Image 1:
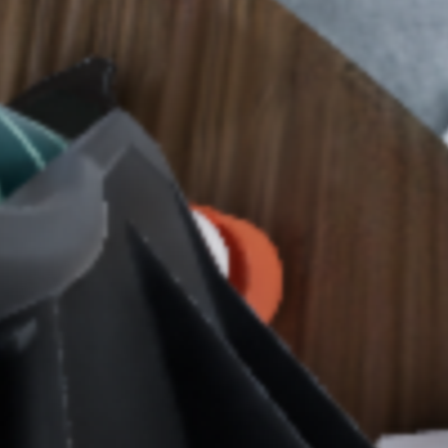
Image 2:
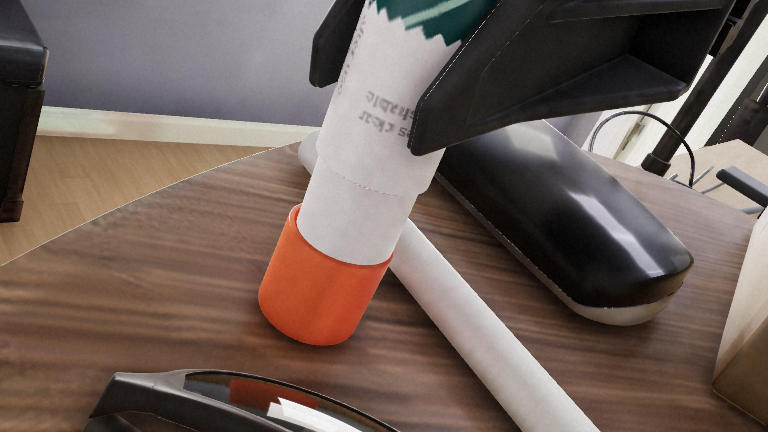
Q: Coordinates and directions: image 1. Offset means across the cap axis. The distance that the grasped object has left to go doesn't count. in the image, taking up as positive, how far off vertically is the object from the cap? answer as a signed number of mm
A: +1 mm

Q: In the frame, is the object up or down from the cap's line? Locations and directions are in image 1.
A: It's up from the line in the frame.

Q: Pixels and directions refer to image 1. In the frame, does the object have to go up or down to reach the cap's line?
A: It has to go down in the frame.

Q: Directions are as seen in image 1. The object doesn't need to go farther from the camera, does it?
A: No, it doesn't.

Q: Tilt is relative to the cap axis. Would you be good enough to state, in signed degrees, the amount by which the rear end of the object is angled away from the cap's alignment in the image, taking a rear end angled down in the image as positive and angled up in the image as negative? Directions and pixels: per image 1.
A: -3°
